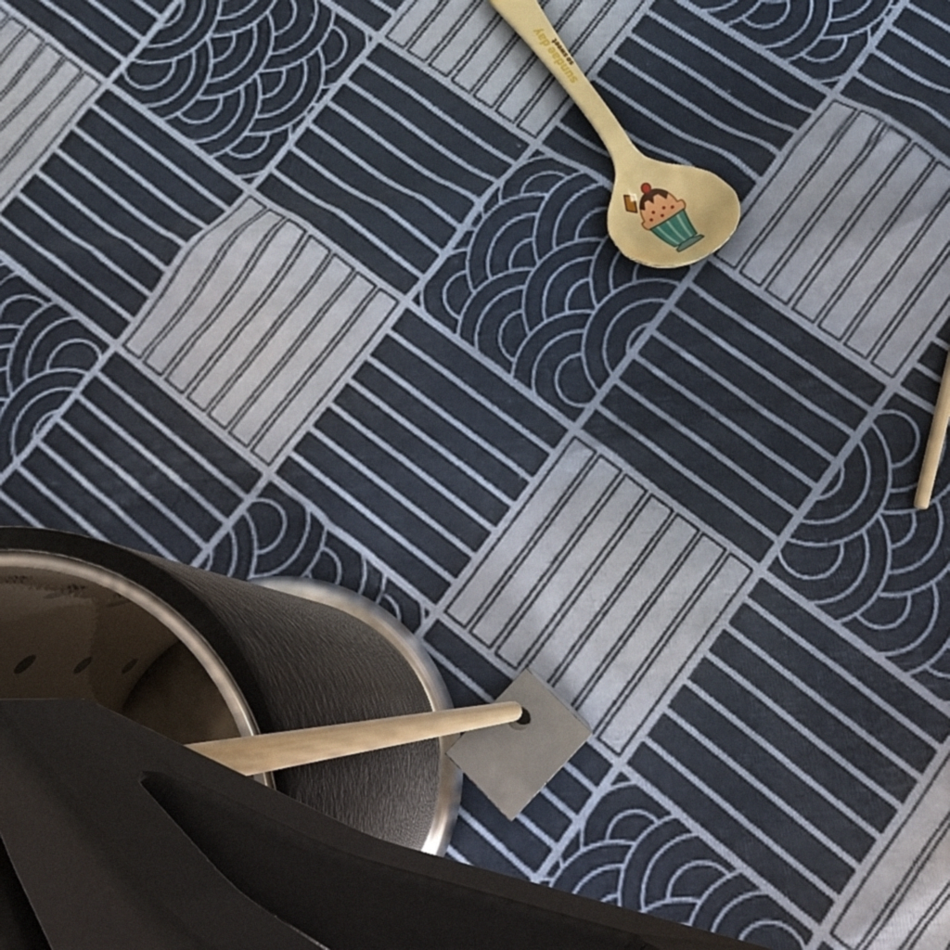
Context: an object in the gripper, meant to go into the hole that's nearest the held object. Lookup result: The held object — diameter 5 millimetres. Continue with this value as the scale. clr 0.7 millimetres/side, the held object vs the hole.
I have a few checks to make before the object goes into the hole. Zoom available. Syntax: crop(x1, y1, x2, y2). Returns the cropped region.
crop(440, 660, 540, 760)
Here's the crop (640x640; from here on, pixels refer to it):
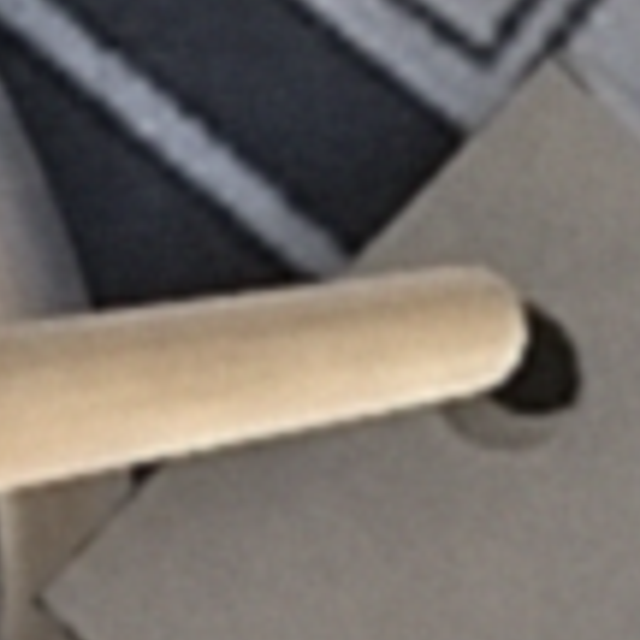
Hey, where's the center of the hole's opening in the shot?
(505, 375)
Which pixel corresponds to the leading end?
(470, 328)
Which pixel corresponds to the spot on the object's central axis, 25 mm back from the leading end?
(295, 358)
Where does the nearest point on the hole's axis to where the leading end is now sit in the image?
(487, 394)
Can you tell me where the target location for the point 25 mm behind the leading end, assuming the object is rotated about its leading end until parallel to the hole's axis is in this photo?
(432, 357)
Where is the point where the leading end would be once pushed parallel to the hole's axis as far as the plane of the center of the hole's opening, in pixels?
(489, 313)
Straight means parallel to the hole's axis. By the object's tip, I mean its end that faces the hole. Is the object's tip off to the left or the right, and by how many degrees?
The right, 12°
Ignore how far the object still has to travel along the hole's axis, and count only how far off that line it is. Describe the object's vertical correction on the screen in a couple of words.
Move it down
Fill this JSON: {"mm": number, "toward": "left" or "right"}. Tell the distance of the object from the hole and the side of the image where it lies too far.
{"mm": 0.7, "toward": "left"}
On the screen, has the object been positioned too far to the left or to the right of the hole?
It has been positioned too far to the left.
